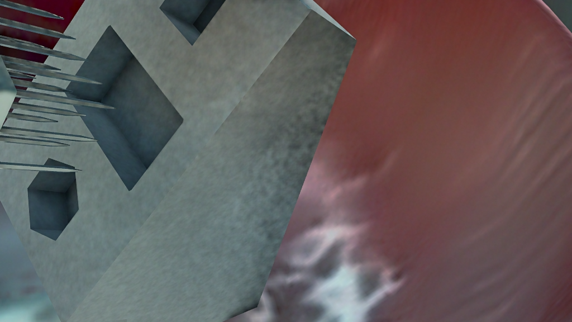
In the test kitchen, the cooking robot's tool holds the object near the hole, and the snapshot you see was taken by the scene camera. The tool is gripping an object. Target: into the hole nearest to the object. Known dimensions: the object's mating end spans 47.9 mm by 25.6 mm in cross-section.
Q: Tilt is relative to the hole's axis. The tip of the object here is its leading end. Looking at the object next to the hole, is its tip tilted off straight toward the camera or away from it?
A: Its tip is tilted off toward the camera.
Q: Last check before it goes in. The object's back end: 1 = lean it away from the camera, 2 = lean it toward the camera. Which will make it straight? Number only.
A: 2
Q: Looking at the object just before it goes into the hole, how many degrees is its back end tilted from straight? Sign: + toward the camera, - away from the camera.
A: -8°
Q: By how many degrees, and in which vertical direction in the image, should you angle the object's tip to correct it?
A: 6° down
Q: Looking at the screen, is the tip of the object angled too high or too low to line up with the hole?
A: Too high
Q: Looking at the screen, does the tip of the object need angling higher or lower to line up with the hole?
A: Lower
